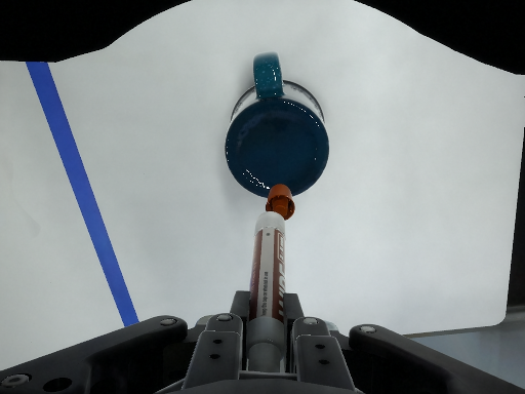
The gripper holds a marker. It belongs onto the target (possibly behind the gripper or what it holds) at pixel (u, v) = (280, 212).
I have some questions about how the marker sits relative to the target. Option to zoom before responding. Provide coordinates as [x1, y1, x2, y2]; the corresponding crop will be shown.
[210, 180, 320, 290]
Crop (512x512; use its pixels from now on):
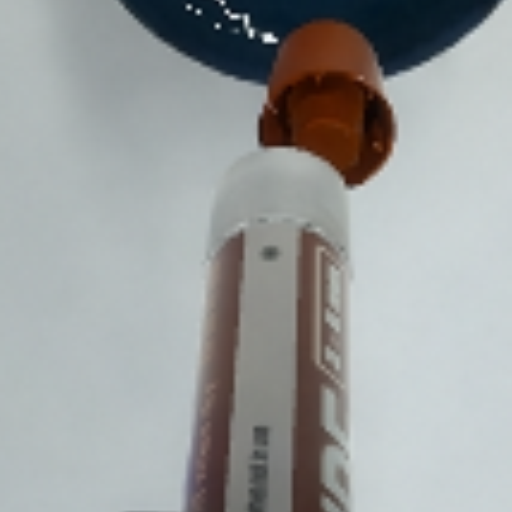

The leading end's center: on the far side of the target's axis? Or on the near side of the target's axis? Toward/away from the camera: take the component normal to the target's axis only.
far side

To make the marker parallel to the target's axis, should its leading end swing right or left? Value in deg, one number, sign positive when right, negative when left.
0

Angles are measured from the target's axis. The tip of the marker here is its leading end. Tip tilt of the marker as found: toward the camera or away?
As found, the tip is tilted 6° toward the camera.

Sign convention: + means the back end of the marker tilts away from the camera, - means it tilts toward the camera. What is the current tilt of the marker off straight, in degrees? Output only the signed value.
+6

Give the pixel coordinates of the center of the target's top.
[326, 150]

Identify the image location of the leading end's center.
[280, 204]

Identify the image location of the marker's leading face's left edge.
[211, 203]

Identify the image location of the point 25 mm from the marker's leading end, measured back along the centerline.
[275, 323]

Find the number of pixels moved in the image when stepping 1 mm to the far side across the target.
6.8

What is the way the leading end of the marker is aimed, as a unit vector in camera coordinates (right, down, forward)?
[0.04, -0.49, 0.87]

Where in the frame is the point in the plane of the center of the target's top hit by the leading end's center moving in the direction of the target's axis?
[282, 169]

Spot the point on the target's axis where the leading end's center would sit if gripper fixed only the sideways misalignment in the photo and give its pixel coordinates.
[327, 185]

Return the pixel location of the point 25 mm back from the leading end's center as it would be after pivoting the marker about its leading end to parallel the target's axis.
[276, 303]
